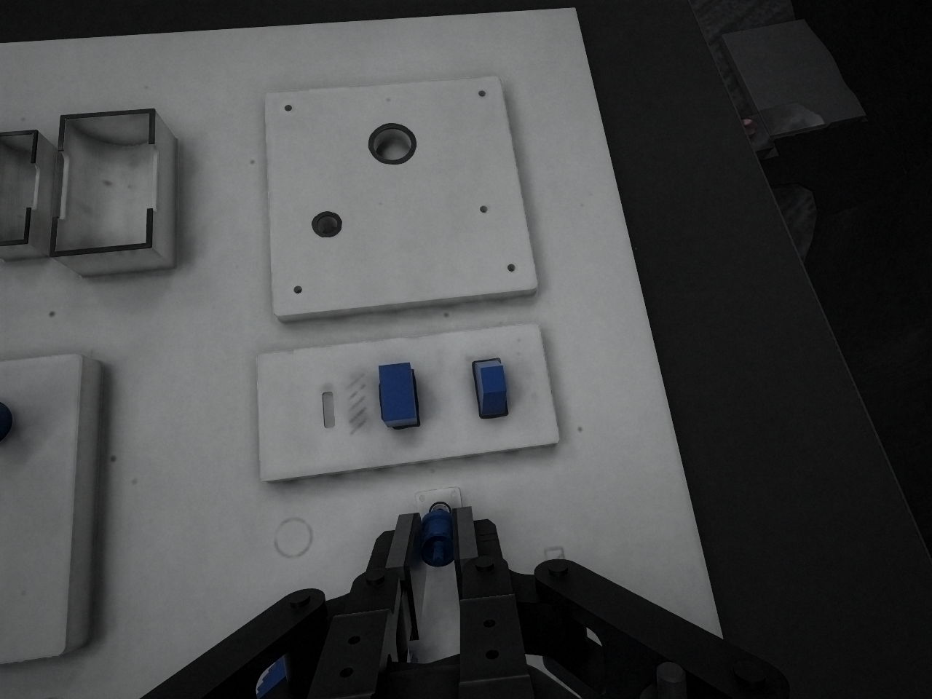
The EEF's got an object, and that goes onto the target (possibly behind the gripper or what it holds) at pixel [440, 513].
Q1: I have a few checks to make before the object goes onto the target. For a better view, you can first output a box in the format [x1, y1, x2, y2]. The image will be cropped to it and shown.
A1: [400, 470, 500, 570]
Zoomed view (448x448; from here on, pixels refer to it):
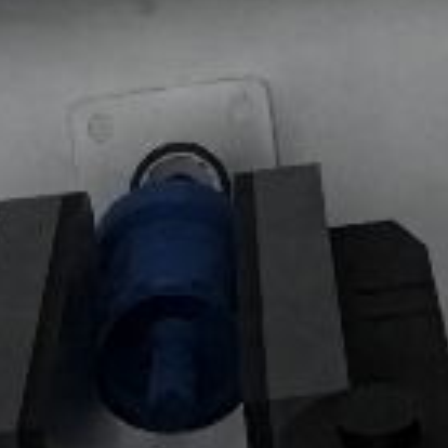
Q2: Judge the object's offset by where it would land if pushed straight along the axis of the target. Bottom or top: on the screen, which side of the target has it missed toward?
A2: bottom
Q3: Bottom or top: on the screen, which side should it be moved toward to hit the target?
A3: top
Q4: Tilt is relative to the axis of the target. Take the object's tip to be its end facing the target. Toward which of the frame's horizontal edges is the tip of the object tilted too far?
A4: Toward the top edge
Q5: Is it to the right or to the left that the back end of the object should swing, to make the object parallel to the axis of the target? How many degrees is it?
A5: 0°
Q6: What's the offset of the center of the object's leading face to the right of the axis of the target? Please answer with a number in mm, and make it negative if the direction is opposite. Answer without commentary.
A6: -0.4
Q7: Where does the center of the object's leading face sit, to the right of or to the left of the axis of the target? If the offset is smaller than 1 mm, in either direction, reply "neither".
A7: neither
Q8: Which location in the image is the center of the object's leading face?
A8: (174, 256)
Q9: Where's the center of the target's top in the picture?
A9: (180, 196)
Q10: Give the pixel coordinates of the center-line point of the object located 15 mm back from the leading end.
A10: (172, 362)
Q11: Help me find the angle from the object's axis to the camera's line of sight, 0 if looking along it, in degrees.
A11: 29
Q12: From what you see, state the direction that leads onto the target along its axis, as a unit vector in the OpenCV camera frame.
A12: [-0.05, 0.27, 0.96]
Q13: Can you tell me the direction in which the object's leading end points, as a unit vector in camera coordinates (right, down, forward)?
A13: [-0.04, -0.18, 0.98]
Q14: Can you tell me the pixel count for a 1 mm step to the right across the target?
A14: 12.3
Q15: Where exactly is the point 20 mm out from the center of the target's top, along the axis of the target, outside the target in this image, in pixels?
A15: (181, 204)
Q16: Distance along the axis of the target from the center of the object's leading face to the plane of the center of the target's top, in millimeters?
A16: Unclear when looking along the axis: roughly 0 to 11 mm. A side view would help.
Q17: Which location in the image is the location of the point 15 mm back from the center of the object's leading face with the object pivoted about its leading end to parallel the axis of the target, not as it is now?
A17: (174, 267)
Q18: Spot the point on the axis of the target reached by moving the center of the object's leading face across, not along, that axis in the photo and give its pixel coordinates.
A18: (180, 197)
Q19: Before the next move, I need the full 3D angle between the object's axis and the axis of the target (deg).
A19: 26
